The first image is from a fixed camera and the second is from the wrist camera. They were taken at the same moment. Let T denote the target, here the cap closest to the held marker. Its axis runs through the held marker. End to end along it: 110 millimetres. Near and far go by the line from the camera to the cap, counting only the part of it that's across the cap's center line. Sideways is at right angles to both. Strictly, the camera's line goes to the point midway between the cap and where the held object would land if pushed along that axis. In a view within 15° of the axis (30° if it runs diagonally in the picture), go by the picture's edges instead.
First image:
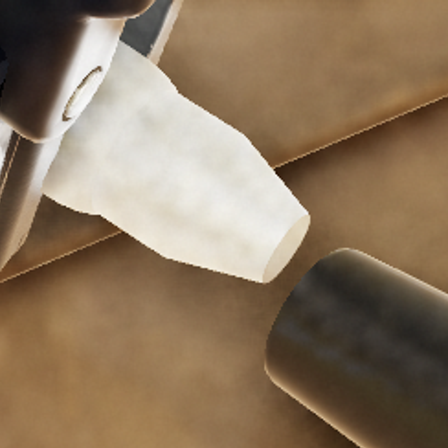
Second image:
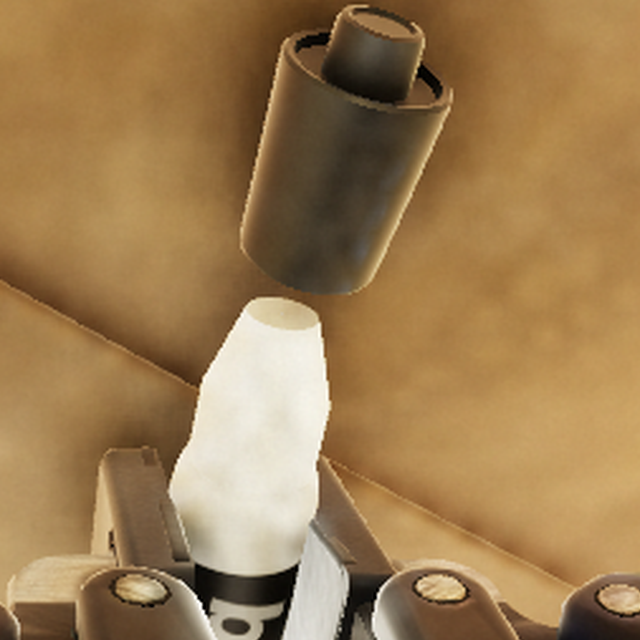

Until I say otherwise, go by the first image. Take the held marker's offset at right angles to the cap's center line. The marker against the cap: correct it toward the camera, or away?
away
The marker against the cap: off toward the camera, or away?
toward the camera
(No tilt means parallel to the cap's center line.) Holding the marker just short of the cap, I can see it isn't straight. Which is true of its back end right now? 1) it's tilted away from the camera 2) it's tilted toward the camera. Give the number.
2
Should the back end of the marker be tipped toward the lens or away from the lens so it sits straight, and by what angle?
Away from the lens, 11°
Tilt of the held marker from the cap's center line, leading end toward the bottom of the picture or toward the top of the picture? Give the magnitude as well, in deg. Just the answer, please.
2° down
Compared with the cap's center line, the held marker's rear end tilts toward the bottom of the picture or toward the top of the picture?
Up
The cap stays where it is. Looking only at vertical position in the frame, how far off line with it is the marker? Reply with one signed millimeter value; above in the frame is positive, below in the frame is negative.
+4.2 mm
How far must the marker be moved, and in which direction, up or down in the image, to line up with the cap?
4.2 mm down
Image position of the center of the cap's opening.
(313, 315)
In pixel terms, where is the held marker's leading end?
(286, 249)
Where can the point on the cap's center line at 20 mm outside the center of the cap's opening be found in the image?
(159, 221)
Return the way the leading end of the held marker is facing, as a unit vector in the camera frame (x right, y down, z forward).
[0.77, 0.55, -0.32]
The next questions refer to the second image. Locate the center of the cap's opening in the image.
(307, 254)
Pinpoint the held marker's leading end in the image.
(282, 313)
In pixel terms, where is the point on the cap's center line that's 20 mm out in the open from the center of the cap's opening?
(256, 395)
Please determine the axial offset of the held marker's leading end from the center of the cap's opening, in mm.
5.1
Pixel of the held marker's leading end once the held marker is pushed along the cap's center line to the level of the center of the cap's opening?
(296, 275)
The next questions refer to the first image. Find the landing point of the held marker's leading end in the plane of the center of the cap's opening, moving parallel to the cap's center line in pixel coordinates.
(327, 273)
